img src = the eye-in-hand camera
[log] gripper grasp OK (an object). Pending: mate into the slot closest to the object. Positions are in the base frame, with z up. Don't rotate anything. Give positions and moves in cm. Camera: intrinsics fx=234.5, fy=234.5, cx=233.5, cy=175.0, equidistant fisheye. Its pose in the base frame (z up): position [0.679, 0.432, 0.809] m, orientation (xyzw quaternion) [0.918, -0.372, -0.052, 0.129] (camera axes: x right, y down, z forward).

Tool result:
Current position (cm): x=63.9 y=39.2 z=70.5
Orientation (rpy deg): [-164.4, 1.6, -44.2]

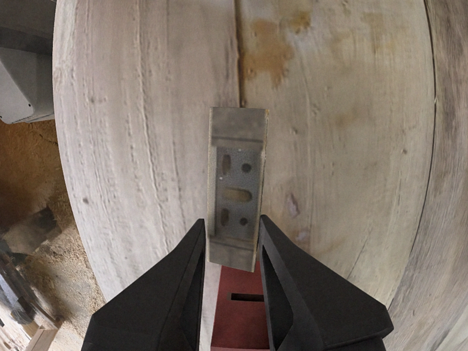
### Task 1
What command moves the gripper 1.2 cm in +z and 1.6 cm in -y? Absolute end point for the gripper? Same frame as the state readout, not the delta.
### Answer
x=63.9 y=37.6 z=71.7
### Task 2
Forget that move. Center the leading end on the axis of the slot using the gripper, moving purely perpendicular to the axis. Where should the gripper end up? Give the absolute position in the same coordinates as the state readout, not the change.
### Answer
x=65.0 y=38.0 z=71.4
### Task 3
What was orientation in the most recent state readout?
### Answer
[-164.4, 1.6, -44.2]
